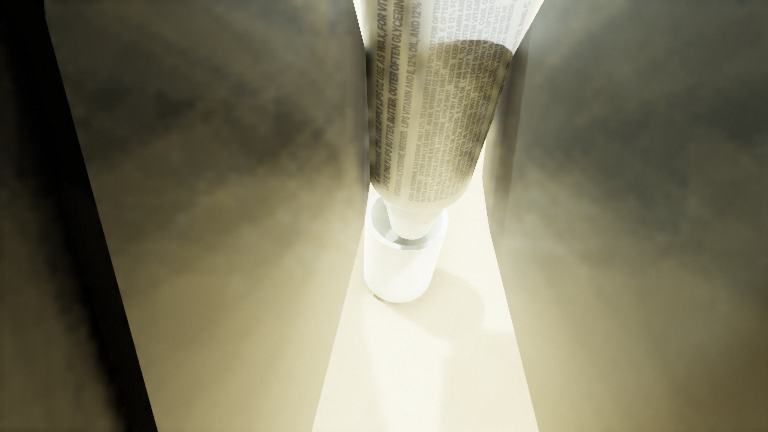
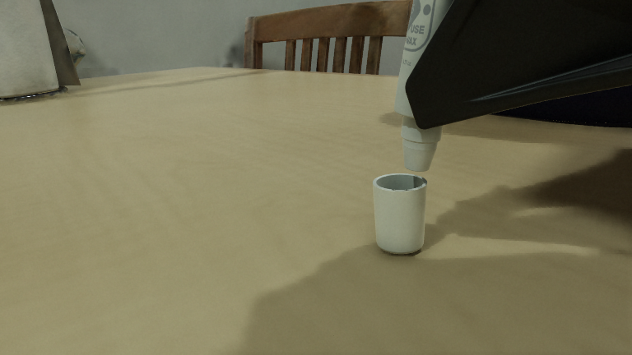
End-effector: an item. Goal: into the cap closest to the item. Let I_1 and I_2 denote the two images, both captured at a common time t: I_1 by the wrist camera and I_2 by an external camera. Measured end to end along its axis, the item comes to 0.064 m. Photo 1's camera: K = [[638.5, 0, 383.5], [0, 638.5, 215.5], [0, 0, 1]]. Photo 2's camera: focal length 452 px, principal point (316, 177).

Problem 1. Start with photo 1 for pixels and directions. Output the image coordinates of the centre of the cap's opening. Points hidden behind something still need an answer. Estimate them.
(407, 216)
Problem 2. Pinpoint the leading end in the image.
(410, 223)
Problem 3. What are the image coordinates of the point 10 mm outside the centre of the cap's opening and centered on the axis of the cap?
(413, 179)
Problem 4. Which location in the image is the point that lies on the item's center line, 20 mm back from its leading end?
(423, 151)
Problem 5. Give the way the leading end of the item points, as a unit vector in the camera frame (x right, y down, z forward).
[-0.06, 0.53, 0.85]
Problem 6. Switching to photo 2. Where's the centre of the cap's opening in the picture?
(399, 181)
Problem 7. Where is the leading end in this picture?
(416, 169)
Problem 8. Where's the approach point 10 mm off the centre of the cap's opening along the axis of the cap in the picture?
(399, 147)
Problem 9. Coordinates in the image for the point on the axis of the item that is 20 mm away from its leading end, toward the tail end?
(426, 96)
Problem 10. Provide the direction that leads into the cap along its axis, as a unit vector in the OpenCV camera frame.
[0.06, 0.95, 0.31]
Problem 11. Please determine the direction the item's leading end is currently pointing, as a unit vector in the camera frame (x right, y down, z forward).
[-0.04, 0.93, 0.36]
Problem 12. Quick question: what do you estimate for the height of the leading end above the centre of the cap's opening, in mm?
3.8 mm
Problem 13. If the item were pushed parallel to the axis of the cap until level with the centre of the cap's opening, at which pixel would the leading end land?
(416, 181)
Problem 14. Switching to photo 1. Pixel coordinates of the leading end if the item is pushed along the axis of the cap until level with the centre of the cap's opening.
(407, 237)
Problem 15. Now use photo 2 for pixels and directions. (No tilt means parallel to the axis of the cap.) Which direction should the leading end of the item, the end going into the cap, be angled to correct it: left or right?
right
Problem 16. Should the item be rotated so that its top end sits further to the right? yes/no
no
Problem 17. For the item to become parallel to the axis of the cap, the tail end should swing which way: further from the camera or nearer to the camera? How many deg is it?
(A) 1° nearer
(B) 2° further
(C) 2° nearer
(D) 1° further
B
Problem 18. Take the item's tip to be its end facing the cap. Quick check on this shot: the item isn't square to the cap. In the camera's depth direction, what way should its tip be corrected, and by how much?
Toward the camera, 2°
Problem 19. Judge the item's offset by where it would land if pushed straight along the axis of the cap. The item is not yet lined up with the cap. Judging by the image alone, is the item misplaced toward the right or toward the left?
Toward the right
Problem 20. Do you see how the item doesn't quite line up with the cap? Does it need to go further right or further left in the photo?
It needs to go further left.
